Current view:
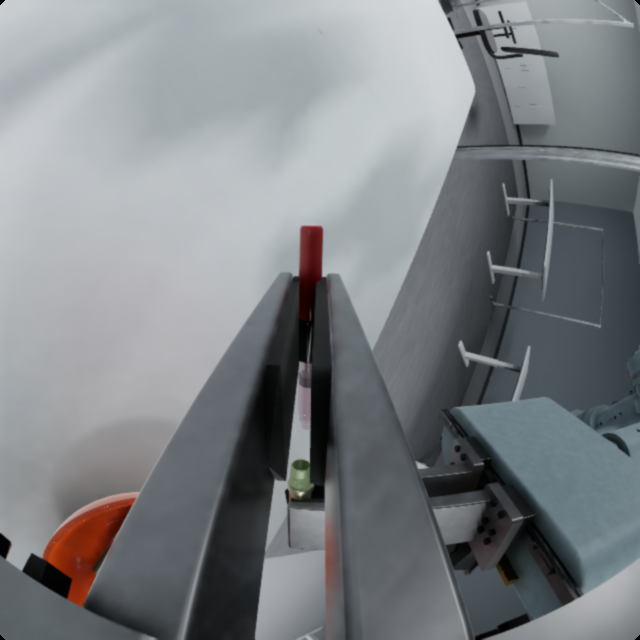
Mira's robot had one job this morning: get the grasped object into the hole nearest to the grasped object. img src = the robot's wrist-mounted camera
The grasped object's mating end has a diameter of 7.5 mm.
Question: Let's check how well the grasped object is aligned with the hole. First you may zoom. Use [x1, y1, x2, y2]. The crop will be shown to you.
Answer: [230, 320, 410, 500]
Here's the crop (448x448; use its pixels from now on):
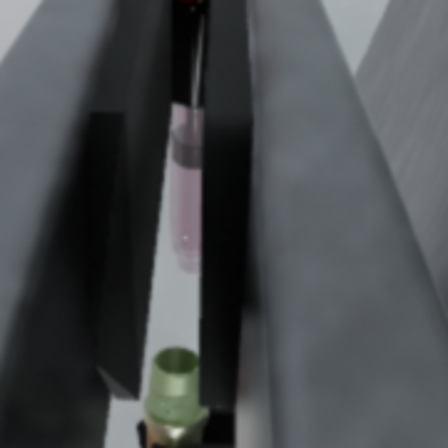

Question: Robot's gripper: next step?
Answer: Tilt the grasped object's tail end 11.4° further from the camera, pivoting on its leading end. Move the grasped object 2.2 mm to the left and 1.3 mm further from the camera. Then guide it straight in.

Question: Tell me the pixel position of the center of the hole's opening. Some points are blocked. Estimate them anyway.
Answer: (176, 360)

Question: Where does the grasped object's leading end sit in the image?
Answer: (194, 261)

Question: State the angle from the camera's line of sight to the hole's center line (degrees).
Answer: 51.1

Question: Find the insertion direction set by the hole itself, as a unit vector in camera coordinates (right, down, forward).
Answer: [-0.05, 0.98, 0.21]

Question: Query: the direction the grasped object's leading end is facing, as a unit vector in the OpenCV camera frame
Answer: [-0.03, 0.92, 0.40]

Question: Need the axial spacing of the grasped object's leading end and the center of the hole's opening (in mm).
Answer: 20.7

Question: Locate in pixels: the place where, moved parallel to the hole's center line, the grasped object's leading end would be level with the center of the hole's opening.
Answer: (190, 366)

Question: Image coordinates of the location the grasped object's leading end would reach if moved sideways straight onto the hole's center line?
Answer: (180, 256)
